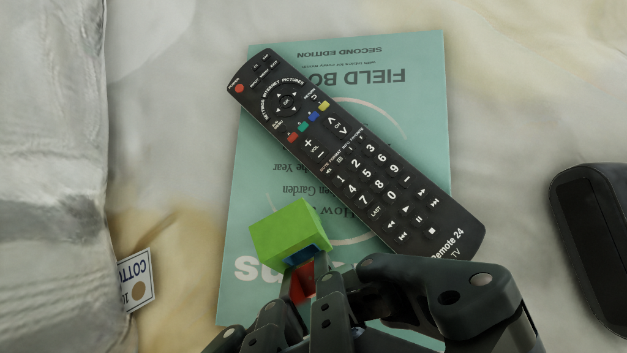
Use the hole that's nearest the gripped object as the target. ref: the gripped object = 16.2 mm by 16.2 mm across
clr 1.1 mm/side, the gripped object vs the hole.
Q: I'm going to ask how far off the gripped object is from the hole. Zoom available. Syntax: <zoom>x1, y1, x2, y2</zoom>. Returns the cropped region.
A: <zoom>250, 210, 350, 310</zoom>
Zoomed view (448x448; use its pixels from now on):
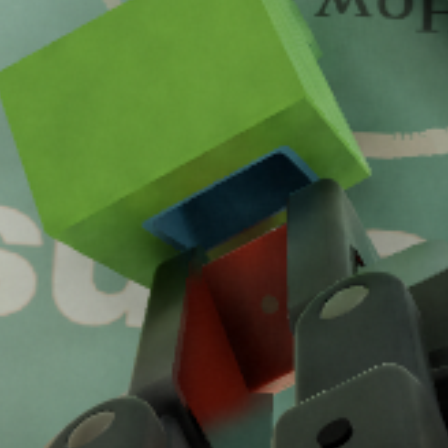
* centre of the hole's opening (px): [237, 204]
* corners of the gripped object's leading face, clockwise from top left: [187, 271], [300, 213], [325, 227], [221, 281]
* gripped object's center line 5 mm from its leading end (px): [274, 285]
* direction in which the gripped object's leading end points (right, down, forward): [-0.40, -0.81, 0.43]
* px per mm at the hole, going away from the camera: 2.8
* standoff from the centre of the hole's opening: 4 mm
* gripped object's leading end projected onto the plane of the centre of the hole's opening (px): [248, 222]
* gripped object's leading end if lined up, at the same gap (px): [248, 231]
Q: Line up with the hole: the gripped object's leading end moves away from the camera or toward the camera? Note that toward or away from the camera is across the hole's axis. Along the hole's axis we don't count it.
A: toward
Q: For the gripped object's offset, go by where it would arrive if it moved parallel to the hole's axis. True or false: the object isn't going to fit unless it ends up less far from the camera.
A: True
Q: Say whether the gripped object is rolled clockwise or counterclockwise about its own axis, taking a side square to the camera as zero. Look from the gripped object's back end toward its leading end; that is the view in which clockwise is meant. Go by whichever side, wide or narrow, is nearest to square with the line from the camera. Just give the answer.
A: counterclockwise
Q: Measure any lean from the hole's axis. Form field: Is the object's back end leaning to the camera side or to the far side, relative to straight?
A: The back end leans 7.6° to the far side.
